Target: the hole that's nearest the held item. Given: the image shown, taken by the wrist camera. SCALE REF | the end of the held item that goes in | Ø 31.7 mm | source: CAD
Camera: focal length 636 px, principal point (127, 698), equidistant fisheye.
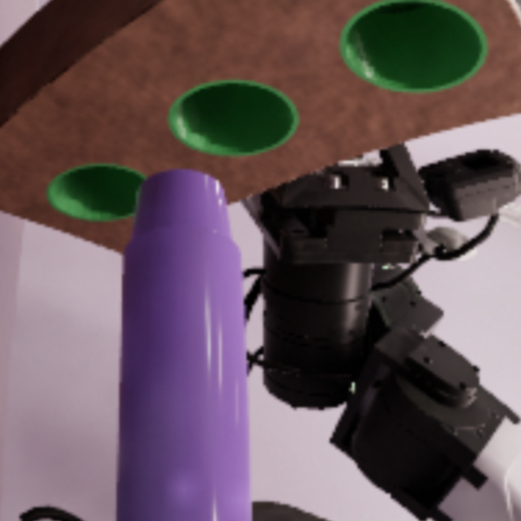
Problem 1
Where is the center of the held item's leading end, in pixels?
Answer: (180, 191)
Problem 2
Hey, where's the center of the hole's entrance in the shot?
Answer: (233, 120)
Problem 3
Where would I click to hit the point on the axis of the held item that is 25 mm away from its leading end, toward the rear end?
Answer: (182, 261)
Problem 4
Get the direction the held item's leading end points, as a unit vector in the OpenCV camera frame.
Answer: [0.01, -0.99, -0.16]
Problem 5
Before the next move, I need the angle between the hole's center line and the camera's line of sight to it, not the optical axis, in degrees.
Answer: 48
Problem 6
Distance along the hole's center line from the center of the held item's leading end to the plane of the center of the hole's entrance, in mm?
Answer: 38 mm
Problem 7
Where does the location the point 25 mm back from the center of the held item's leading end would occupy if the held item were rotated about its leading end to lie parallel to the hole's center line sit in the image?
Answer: (183, 262)
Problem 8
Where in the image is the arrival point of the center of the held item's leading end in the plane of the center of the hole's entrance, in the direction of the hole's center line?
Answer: (175, 102)
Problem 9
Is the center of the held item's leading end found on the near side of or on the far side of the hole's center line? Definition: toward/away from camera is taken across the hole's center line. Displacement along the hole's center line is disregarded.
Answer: near side
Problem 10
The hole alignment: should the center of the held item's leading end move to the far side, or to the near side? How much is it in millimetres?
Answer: 10 mm to the far side
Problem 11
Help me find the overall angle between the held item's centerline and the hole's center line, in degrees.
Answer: 2
